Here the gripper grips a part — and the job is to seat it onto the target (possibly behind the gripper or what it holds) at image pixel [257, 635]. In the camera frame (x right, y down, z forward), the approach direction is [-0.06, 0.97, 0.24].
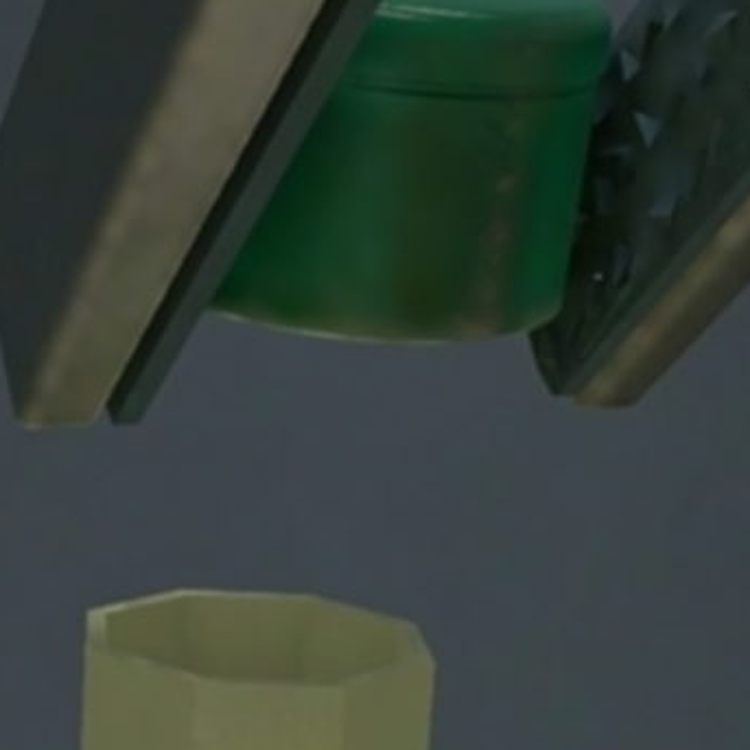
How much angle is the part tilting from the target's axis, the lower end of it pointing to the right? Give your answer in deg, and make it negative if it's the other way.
-4

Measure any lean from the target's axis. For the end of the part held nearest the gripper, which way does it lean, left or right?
right

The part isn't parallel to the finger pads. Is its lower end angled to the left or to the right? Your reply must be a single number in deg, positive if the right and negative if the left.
-1

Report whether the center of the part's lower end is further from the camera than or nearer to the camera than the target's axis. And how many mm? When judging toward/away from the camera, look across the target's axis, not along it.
Nearer, 2.4 mm

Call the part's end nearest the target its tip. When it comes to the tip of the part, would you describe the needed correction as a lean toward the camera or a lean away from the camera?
Toward

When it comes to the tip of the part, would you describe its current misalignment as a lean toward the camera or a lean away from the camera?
Away

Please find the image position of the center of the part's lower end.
(335, 275)

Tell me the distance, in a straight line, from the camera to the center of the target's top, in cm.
19.2 cm

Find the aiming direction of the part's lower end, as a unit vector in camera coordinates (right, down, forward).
[-0.13, 0.92, 0.37]

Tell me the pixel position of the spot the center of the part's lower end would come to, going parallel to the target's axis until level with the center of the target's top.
(312, 646)

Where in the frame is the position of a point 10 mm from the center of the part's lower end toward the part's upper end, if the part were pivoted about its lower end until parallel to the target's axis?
(343, 142)
